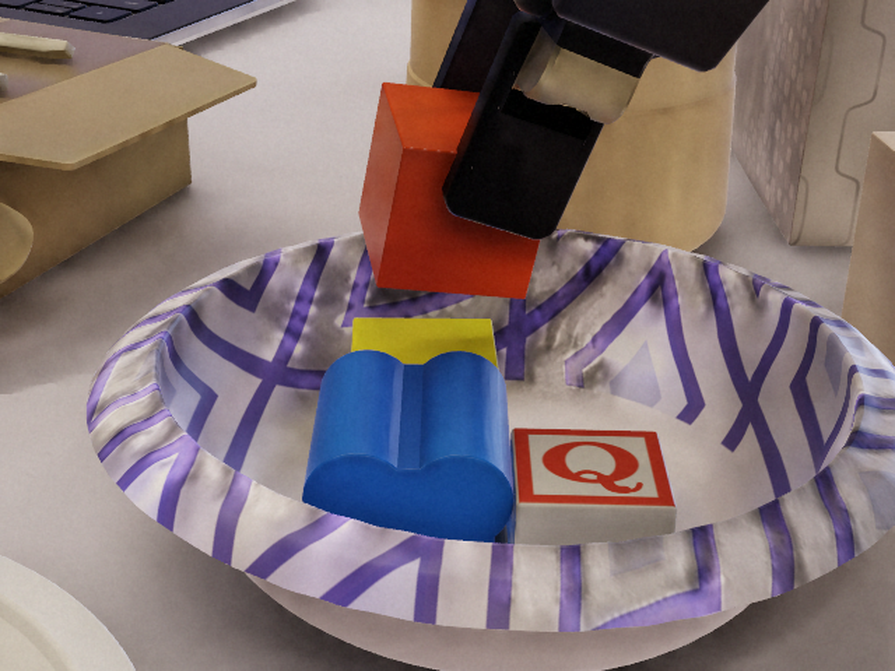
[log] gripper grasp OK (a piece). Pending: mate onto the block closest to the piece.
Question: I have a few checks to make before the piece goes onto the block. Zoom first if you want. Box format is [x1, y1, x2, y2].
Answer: [300, 170, 580, 450]
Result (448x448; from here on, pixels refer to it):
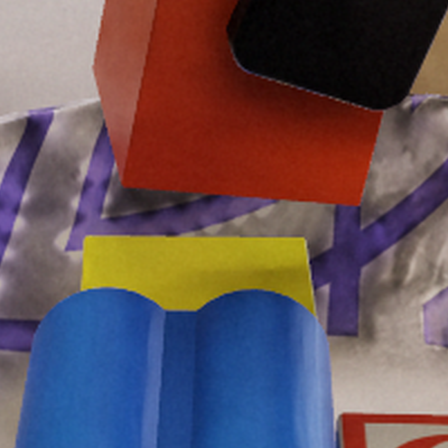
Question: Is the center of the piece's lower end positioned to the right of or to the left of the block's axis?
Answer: Right
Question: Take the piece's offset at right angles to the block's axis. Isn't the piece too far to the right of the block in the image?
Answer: Yes
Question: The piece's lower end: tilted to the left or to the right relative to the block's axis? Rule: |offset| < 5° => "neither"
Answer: Left
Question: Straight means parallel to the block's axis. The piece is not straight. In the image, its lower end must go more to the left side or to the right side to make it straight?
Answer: right
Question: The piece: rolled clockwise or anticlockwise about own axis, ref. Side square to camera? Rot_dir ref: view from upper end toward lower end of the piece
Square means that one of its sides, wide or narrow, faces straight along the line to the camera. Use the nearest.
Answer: Anticlockwise
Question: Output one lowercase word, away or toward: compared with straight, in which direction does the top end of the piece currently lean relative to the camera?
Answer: toward
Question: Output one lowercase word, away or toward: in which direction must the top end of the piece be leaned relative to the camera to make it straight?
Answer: away
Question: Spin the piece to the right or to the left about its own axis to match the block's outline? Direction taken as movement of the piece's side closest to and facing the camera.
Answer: Left
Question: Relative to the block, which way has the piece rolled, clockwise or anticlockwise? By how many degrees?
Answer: Anticlockwise, 8°
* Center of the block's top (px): (197, 283)
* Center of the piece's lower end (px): (222, 136)
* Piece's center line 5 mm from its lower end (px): (229, 100)
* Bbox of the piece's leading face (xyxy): [91, 69, 360, 207]
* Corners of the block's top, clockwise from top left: (82, 233), (306, 234), (322, 338), (77, 337)
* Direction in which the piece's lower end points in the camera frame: [-0.19, 0.84, 0.51]
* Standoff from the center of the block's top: 20 mm
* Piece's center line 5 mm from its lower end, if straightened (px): (222, 98)
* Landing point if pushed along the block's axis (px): (218, 281)
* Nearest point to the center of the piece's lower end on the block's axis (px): (199, 138)
